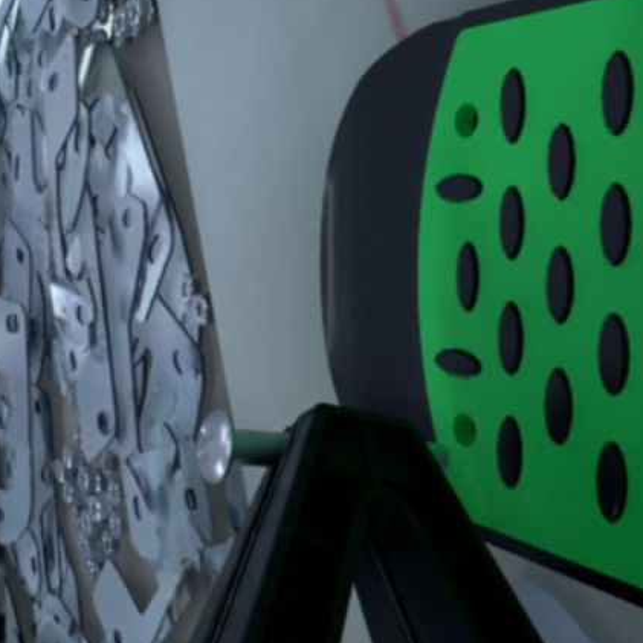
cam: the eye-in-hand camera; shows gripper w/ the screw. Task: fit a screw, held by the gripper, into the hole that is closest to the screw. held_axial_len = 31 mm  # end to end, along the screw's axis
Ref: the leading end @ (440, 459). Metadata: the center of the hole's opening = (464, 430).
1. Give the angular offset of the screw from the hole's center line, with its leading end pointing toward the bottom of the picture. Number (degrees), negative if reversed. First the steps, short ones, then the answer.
Leading end at (440, 459)
30 mm back along its center line: (212, 445)
If it were straight, that would be at (221, 501)
The difference has a component of 57.0 px toward the top of the picture
At about 9.58 px/mm, that's 57.0 / 9.58 = 5.9 mm
Its rear end leans asin(5.9 / 30) = 11° that way, so its leading end points toward the bottom of the picture
Answer: +11
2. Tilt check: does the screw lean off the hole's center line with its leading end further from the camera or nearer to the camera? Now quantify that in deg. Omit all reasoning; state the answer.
3 degrees nearer
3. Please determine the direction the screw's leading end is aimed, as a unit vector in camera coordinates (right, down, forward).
[0.87, 0.15, 0.47]
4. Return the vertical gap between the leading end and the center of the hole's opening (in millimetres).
4.5
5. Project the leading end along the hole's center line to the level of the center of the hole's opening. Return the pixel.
(467, 454)
